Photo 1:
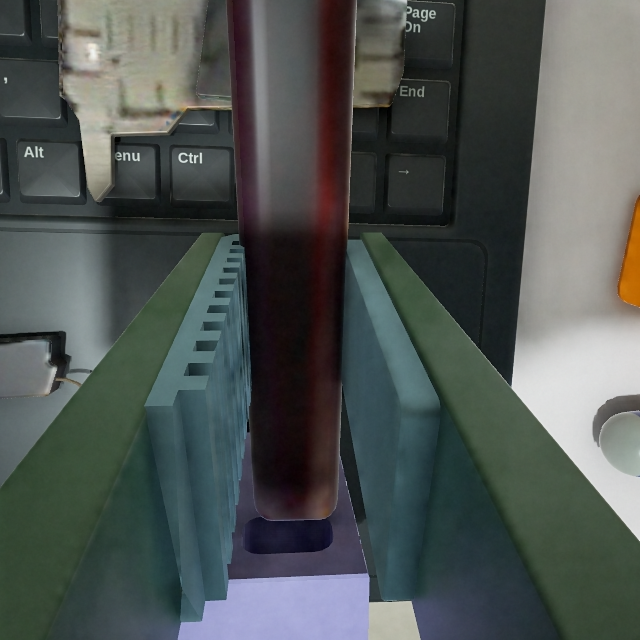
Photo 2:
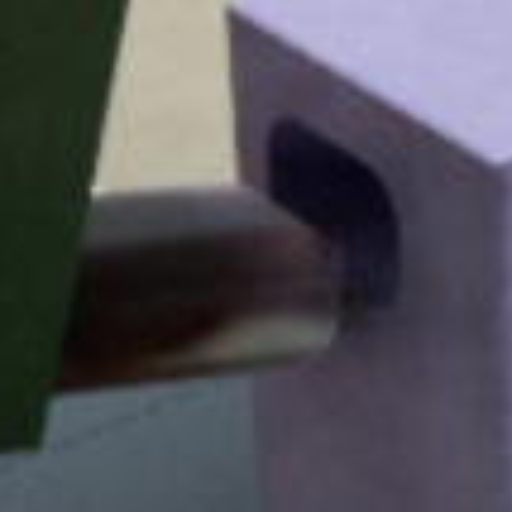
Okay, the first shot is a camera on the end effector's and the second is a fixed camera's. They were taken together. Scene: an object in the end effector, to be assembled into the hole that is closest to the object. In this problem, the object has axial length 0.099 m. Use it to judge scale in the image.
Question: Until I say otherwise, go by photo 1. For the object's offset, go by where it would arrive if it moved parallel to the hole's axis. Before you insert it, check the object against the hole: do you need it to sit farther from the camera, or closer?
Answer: Closer
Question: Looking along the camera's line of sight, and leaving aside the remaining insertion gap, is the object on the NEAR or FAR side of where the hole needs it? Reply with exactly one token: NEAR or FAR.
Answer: FAR
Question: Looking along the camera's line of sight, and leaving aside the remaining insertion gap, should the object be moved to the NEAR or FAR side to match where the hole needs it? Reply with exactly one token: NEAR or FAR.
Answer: NEAR
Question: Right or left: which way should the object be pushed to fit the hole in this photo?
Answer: It should be pushed to the left.
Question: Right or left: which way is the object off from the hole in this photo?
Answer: It's off to the right.
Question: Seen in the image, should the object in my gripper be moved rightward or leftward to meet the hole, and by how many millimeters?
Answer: Leftward, 2 mm
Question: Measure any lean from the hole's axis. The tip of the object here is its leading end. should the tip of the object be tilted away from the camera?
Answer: no
